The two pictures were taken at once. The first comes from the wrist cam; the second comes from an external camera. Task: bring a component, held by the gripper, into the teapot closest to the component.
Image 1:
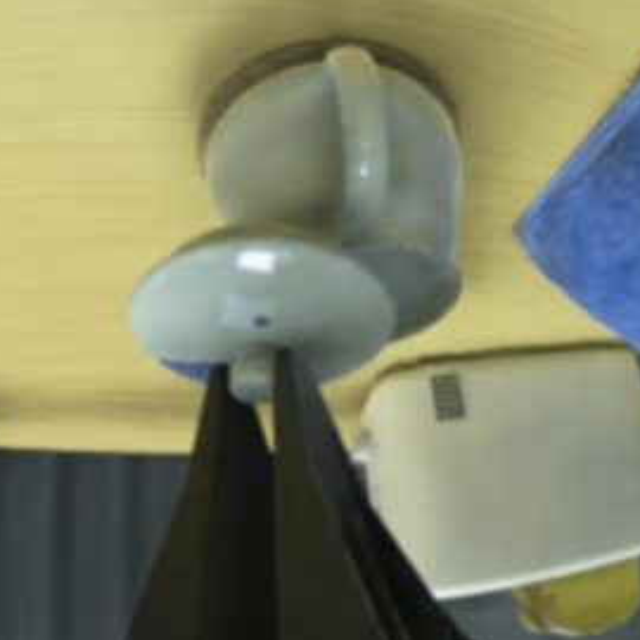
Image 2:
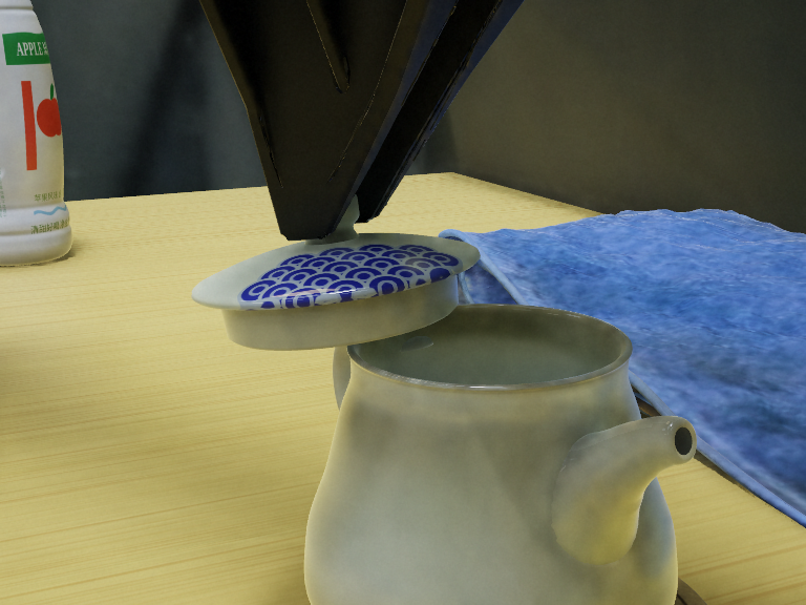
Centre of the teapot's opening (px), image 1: (355, 306)
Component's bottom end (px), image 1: (262, 291)
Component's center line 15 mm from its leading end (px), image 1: (261, 343)
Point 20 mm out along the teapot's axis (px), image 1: (364, 371)
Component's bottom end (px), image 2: (343, 319)
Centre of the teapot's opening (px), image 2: (487, 339)
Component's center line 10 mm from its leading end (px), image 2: (337, 275)
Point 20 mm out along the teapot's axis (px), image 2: (487, 250)
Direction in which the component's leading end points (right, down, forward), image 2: [0.13, 0.97, 0.20]
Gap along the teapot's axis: 5 mm
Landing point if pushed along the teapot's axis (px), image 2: (344, 339)
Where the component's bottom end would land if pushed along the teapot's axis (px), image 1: (262, 276)
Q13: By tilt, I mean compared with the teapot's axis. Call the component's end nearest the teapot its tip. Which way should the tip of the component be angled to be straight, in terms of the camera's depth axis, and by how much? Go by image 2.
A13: Away from the camera, 3°
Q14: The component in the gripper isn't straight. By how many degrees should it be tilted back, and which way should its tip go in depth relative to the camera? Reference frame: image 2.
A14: 3°, tip away from the camera
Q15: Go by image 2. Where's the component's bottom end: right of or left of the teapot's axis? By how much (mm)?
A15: 32 mm left
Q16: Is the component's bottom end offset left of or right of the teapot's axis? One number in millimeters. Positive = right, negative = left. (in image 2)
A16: -32
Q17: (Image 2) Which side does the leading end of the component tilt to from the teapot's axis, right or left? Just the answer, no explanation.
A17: Right
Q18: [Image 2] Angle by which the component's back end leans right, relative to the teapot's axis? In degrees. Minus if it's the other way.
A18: -6
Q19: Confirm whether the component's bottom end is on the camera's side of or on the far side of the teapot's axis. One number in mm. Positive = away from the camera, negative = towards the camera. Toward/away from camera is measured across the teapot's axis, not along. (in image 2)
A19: 2
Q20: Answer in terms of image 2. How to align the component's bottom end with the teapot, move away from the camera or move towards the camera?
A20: Towards
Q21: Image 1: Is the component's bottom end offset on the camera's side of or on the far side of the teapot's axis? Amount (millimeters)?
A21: 21 mm to the camera's side
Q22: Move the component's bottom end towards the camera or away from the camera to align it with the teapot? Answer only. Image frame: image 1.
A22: Away
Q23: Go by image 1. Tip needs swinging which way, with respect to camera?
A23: Toward the camera.
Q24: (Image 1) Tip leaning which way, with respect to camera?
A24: Away from the camera.
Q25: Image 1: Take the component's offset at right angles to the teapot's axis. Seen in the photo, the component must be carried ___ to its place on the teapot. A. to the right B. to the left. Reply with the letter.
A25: A
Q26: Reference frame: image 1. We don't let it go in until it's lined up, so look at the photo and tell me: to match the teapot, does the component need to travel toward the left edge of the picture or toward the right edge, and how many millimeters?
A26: Toward the right edge, 24 mm
